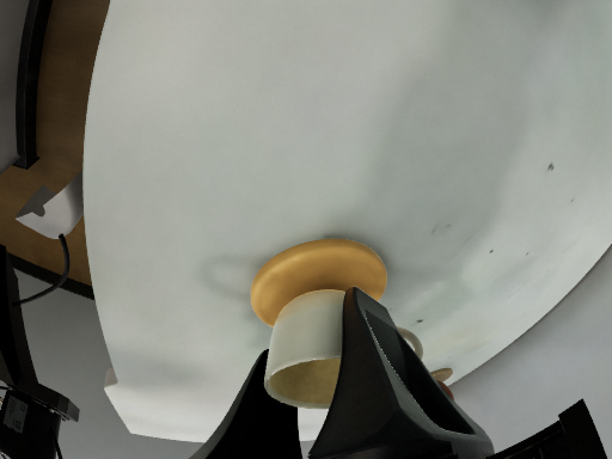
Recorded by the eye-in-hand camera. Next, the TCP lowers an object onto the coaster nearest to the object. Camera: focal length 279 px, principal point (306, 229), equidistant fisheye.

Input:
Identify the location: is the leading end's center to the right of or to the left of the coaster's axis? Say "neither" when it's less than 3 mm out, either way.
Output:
neither

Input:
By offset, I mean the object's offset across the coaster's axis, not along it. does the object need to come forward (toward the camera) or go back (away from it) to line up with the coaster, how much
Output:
forward, 3 mm

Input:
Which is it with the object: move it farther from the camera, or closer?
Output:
Move it closer to the camera, 3 mm.

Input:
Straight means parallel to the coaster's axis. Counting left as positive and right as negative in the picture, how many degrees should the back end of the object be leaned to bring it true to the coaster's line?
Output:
-8°

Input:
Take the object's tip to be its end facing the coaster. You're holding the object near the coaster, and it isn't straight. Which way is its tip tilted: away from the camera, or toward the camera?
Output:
away

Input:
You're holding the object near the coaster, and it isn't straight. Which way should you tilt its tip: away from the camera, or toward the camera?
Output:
toward
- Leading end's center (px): (325, 317)
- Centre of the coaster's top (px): (321, 298)
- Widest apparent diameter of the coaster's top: 139 px
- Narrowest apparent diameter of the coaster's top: 80 px
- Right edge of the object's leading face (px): (368, 311)
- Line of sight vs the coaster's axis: 56°
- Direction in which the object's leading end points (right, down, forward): [0.00, -0.55, 0.84]
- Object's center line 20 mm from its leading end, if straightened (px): (333, 352)
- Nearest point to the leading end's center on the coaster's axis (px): (325, 314)
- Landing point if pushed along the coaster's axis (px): (321, 301)
